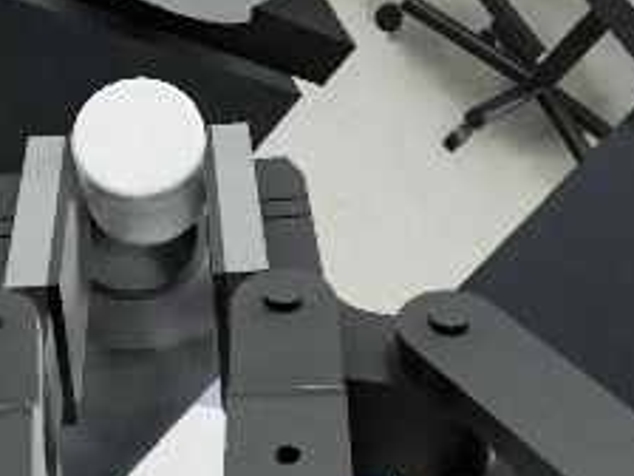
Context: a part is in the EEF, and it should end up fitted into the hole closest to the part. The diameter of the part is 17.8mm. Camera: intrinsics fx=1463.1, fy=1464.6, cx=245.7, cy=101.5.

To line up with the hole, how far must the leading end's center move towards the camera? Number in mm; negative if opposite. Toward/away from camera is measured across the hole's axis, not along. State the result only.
0.6
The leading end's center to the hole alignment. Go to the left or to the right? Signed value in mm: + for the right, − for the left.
-1.7
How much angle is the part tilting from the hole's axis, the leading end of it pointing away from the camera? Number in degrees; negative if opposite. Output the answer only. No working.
11
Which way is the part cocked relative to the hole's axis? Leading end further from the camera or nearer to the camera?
Further
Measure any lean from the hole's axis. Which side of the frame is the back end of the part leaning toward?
Left
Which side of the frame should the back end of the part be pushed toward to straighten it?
Right
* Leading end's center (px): [146, 187]
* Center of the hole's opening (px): [132, 232]
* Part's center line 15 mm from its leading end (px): [139, 145]
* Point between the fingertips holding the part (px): [144, 213]
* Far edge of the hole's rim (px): [135, 177]
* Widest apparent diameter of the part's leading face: 124 px
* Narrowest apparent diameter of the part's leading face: 113 px
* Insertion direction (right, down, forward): [-0.09, 0.60, 0.80]
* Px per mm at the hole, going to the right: 6.7
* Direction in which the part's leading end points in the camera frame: [0.00, 0.44, 0.90]
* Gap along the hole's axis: 11.4 mm
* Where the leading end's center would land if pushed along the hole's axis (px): [143, 229]
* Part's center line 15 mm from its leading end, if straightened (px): [149, 127]
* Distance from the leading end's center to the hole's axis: 1.8 mm
